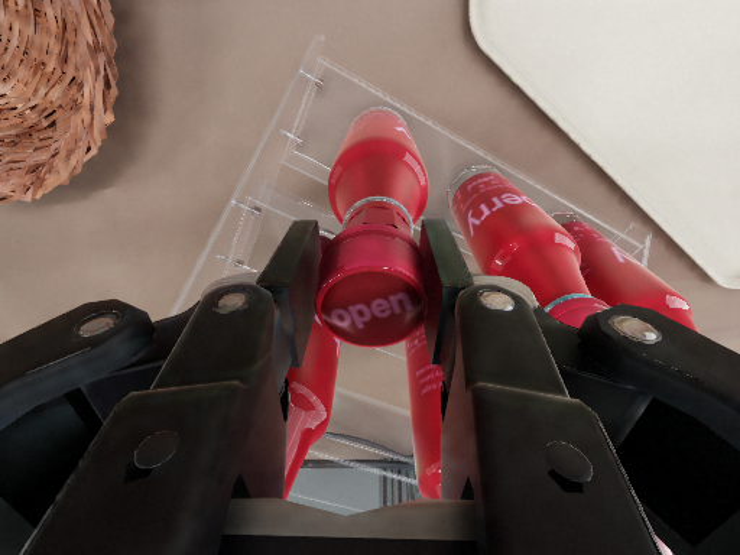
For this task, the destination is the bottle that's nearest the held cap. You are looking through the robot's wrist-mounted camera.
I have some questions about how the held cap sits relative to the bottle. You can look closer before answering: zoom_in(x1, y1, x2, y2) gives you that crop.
zoom_in(260, 150, 460, 350)
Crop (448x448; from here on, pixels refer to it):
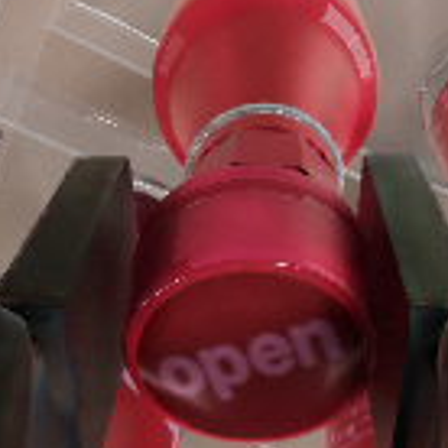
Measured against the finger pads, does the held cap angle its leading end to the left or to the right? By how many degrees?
0°
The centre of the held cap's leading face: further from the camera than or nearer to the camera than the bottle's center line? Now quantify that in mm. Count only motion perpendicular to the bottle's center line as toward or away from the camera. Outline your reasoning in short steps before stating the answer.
Leading end at [251, 268], bottle at [262, 237]
Gap along the axis ≈ 13.4 mm
Pushed straight on, it lands at [253, 218]
Its miss has a component of 18.5 px nearer to the camera
Scale that way ≈ 6.2 px/mm
Offset = 18.5 / 6.2 = 3.0 mm
Final answer: 3.0 mm nearer
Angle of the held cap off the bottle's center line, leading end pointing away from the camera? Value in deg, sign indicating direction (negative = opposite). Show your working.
If it were straight, the held cap would be seen about 32° from end-on
It's seen about 36° from end-on
Its rear end leans 36 - 32 = 4° further from the camera, so its leading end points nearer to the camera
Final answer: -4
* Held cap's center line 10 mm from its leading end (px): [251, 319]
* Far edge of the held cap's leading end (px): [250, 354]
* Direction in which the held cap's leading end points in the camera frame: [0.01, -0.60, 0.80]
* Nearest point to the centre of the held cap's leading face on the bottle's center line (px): [261, 288]
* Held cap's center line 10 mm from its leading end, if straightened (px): [250, 314]
